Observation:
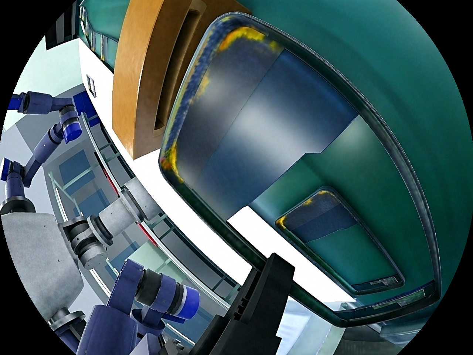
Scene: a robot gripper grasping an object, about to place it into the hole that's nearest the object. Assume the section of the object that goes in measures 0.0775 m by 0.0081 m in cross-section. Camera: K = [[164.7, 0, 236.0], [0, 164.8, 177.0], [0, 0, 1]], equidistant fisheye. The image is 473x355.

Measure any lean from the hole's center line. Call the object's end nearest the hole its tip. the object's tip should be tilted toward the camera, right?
no
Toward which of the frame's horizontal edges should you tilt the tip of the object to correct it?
Toward the bottom edge
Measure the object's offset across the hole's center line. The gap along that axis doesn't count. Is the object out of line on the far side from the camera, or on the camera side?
On the camera side, 15.9 mm.
